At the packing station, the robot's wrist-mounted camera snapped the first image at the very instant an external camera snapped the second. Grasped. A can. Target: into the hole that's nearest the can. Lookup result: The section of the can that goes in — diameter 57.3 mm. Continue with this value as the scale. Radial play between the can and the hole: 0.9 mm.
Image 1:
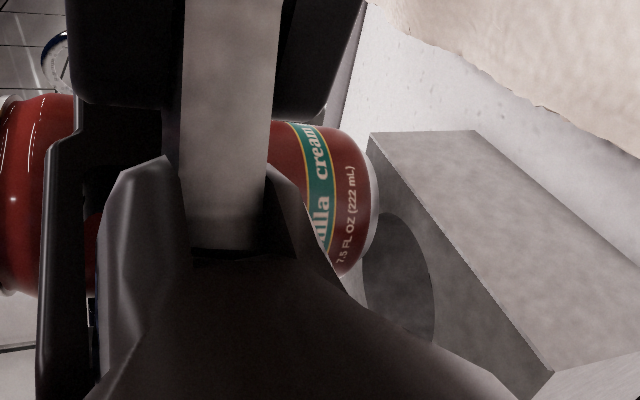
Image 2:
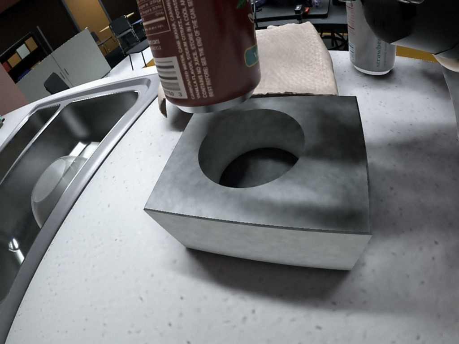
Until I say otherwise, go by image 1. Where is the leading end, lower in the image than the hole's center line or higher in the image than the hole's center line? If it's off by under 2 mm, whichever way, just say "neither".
higher

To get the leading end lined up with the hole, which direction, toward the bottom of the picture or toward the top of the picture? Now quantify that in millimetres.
33.7 mm down

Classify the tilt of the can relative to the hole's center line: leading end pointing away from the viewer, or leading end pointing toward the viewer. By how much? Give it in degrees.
10° away

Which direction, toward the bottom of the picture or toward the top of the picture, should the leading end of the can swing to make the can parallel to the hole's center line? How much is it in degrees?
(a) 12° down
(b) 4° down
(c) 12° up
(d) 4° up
d

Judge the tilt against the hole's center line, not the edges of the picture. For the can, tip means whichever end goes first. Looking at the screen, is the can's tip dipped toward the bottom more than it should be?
Yes
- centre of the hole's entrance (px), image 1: (391, 287)
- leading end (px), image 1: (345, 204)
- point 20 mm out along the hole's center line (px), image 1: (344, 294)
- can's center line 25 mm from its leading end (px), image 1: (285, 203)
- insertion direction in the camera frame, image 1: [0.95, -0.07, 0.29]
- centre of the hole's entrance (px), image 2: (249, 142)
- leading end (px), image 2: (215, 95)
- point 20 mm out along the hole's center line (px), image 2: (239, 113)
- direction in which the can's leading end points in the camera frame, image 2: [0.17, 0.74, 0.65]
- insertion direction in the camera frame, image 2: [0.29, 0.61, 0.74]
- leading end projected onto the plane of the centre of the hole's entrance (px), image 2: (223, 115)
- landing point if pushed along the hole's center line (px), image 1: (382, 202)

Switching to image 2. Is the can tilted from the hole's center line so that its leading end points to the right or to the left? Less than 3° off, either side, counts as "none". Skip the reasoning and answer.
left

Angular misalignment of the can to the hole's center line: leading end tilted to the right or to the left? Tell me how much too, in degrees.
8° left
